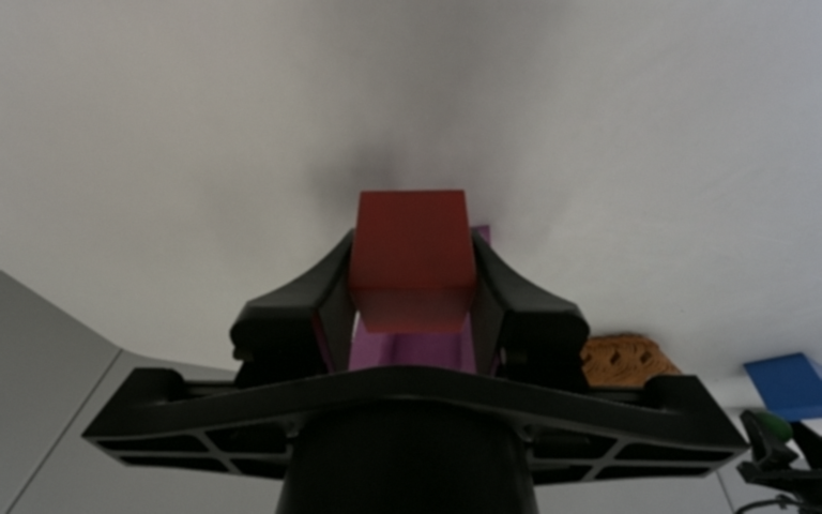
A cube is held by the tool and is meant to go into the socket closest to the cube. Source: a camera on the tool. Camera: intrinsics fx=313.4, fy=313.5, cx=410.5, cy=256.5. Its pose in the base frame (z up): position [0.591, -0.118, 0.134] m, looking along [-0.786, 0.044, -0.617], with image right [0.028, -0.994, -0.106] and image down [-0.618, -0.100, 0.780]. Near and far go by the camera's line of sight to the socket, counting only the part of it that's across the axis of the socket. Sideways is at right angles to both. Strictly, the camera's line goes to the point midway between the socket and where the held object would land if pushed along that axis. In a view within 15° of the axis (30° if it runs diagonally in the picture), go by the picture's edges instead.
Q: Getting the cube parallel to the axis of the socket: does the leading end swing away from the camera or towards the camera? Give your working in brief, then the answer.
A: Leading end at (413,289)
30 mm back along its center line: (412,257)
If it were straight, that would be at (397,252)
The difference has a component of 9.5 px towards the camera
At about 1.65 px/mm, that's 9.5 / 1.65 = 5.8 mm
Its tail end leans asin(5.8 / 30) = 11° that way, so its leading end points away from the camera
Answer: towards
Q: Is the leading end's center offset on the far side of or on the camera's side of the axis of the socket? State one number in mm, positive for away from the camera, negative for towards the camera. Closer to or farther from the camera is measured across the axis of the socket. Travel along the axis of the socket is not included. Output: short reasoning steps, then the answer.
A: Leading end at (413,289), socket at (421,328)
Gap along the axis ≈ 33.3 mm
Pushed straight in, it lands at (427,319)
Its miss has a component of 5.9 px away from the camera
Scale that way ≈ 1.49 px/mm
Offset = 5.9 / 1.49 = 4.0 mm
Answer: 4.0
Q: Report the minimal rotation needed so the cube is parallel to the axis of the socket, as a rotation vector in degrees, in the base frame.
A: [-1, 5, 14]
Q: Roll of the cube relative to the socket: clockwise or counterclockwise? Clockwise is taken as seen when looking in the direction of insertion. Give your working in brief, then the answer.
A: Across its leading end, its midline runs from (369,289) to (458,288)
Matched to the socket, that would run from (370,285) to (458,292)
So it's rolled about 5° counterclockwise
Answer: counterclockwise
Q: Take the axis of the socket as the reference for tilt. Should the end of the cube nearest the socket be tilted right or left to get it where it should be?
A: right
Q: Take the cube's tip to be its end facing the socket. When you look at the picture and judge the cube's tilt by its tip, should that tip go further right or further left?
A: The tip should go further right.
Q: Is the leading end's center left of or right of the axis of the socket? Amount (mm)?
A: right, 5.7 mm
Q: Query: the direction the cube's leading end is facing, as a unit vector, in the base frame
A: [-0.99, -0.04, -0.09]
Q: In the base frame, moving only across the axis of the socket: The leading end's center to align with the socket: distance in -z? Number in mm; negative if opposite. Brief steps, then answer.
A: Move right ≈ -5.7 mm, along [0.25, -0.85, -0.46]
Move away from the camera ≈ -4.0 mm, along [-0.13, 0.44, -0.89]
z: -5.7 × -0.46 + -4.0 × -0.89 = 6.2 mm
Answer: -6.2
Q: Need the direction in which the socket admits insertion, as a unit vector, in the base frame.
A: [-0.96, -0.28, 0.00]
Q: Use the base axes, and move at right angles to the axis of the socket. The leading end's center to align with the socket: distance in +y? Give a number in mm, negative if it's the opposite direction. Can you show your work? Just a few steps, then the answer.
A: Move right ≈ -5.7 mm, along [0.25, -0.85, -0.46]
Move away from the camera ≈ -4.0 mm, along [-0.13, 0.44, -0.89]
y: -5.7 × -0.85 + -4.0 × 0.44 = 3.1 mm
Answer: 3.1
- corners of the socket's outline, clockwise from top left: (390,294), (461,291), (460,371), (376,369)
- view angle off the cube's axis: 27 degrees
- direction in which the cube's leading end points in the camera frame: [0.02, 0.55, 0.84]
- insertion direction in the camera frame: [0.25, 0.62, 0.74]
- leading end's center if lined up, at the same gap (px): (406,299)
